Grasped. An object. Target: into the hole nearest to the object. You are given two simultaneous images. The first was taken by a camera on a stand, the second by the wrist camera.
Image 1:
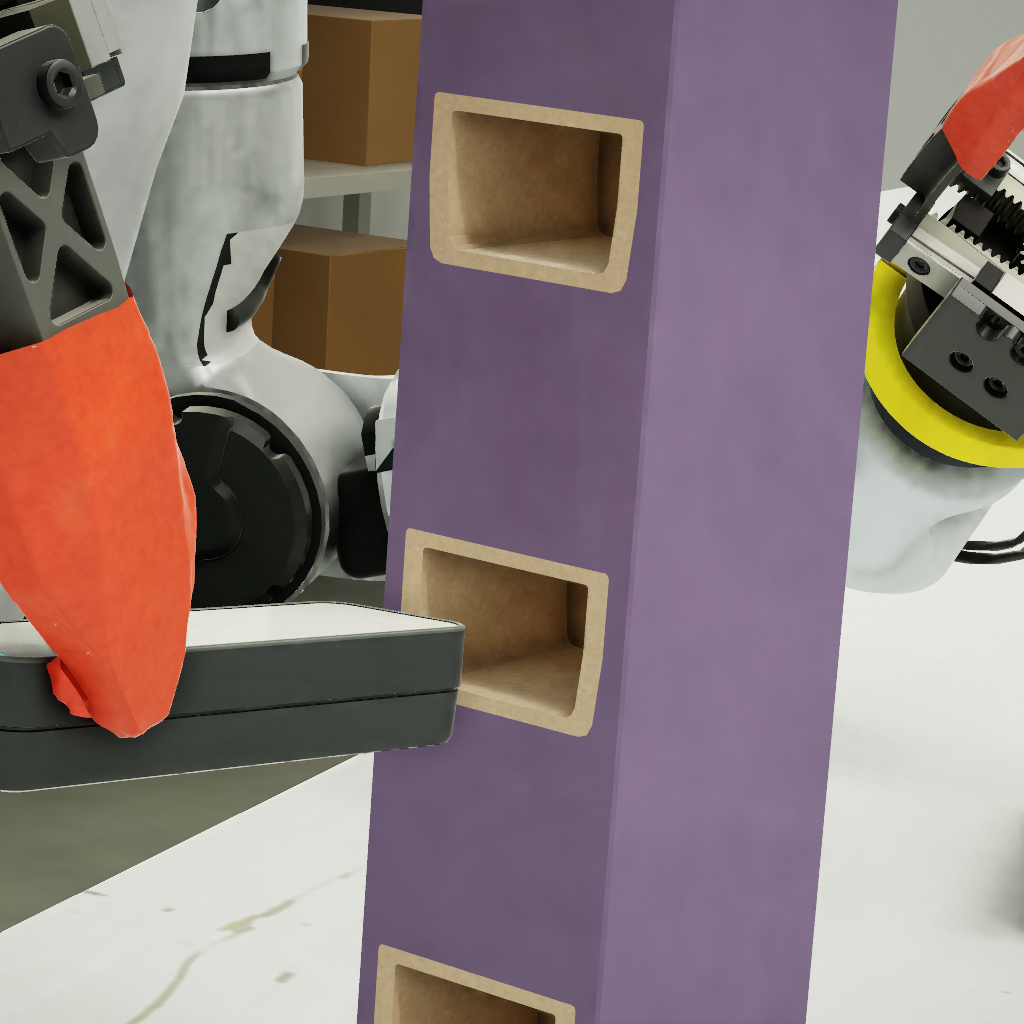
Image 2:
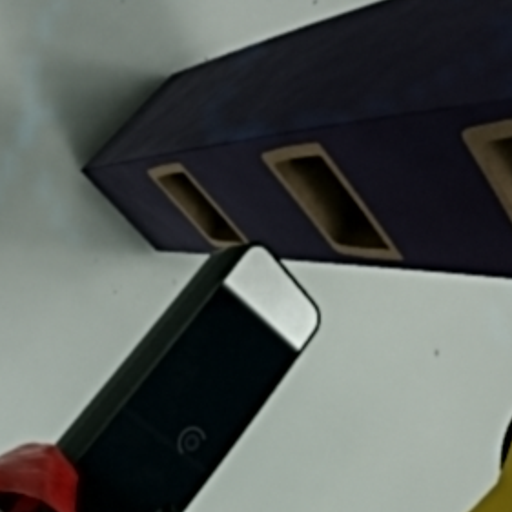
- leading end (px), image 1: [401, 670]
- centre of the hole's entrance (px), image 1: [499, 632]
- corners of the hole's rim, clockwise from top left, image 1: [423, 546], [588, 585], [578, 721], [414, 678]
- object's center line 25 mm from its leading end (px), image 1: [282, 680]
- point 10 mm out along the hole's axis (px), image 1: [457, 642]
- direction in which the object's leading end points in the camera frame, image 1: [0.63, -0.02, 0.78]
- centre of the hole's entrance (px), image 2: [330, 204]
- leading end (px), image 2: [272, 277]
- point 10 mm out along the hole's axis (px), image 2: [307, 233]
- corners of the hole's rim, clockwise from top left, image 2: [269, 160], [320, 154], [390, 249], [337, 247]
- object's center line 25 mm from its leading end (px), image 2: [211, 357]
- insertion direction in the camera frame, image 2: [0.64, -0.74, 0.18]
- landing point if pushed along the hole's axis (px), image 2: [327, 207]
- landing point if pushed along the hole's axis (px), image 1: [503, 646]
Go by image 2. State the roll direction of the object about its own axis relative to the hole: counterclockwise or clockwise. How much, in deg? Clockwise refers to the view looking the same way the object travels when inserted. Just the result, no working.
4 deg counterclockwise
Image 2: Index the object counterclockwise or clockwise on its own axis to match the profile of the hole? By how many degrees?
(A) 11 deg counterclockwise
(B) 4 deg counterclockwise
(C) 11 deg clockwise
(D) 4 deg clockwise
D
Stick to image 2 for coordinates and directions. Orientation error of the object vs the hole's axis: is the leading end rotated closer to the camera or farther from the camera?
farther
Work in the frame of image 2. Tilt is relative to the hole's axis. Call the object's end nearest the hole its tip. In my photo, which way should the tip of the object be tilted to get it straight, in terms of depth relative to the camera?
Toward the camera
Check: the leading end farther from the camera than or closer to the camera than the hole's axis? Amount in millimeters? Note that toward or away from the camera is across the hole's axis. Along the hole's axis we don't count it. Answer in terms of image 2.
2.1 mm farther
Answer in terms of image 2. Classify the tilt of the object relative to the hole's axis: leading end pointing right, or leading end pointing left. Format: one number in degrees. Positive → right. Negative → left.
-1
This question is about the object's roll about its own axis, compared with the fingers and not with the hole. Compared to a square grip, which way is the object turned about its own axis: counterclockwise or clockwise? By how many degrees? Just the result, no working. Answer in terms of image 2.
10 deg clockwise
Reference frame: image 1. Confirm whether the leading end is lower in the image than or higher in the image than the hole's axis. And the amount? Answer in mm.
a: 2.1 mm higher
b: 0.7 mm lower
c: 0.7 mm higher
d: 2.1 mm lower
d
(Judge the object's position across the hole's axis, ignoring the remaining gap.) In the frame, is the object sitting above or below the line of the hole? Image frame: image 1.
Below
